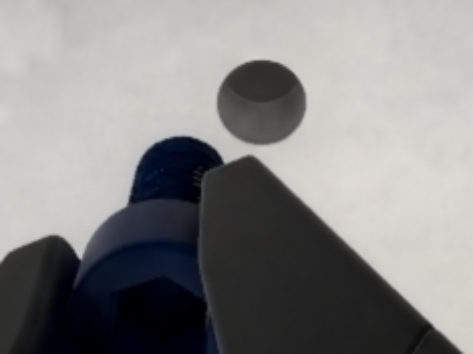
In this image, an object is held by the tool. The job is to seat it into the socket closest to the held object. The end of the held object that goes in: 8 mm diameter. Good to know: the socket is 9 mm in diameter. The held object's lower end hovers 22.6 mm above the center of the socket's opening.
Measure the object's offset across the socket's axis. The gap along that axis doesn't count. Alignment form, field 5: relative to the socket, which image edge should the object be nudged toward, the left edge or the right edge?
Right edge
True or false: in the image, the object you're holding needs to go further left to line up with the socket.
False
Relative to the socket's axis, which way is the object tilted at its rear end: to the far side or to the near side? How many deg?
0°
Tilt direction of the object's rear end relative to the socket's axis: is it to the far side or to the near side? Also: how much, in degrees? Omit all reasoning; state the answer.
0°
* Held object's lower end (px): [181, 177]
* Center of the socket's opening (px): [261, 102]
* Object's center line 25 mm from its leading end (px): [162, 303]
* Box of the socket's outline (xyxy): [218, 60, 305, 144]
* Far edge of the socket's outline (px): [258, 144]
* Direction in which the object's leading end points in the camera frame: [0.00, -0.34, 0.94]
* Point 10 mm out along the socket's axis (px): [261, 135]
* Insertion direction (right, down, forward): [0.00, -0.35, 0.94]
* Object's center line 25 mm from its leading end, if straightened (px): [162, 305]
